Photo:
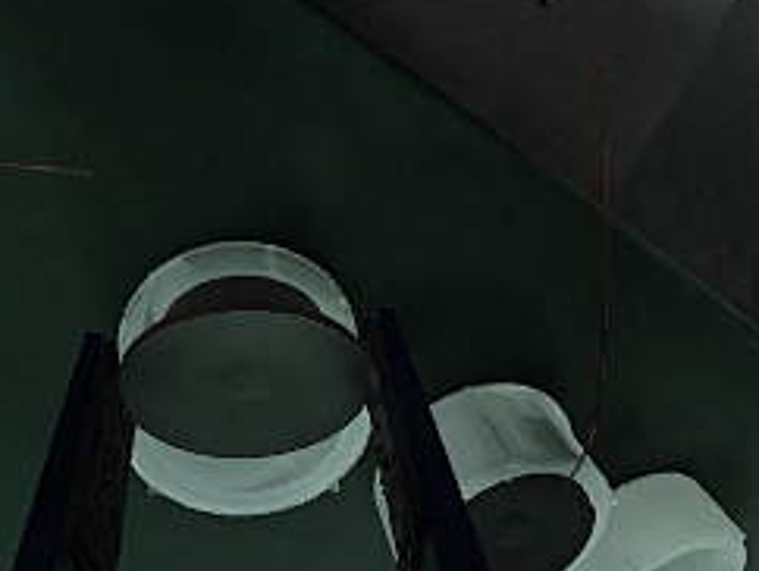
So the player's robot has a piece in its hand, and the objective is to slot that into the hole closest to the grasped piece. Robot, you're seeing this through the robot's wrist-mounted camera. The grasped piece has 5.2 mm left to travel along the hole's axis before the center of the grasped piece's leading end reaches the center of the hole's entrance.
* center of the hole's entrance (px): (245, 422)
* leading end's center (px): (242, 323)
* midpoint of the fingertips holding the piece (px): (245, 375)
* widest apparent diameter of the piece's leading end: 152 px
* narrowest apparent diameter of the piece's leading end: 98 px
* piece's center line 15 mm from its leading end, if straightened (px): (246, 356)
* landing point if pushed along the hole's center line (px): (241, 312)
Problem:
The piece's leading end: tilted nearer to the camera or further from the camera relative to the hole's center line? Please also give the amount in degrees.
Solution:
nearer, 21.0°
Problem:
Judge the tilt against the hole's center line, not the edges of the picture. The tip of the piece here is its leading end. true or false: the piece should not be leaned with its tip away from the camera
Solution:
false
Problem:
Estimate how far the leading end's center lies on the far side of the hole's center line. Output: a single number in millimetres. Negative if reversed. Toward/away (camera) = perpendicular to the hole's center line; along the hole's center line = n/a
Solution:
-30
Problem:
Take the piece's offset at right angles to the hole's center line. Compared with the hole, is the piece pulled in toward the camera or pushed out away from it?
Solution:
Pulled in
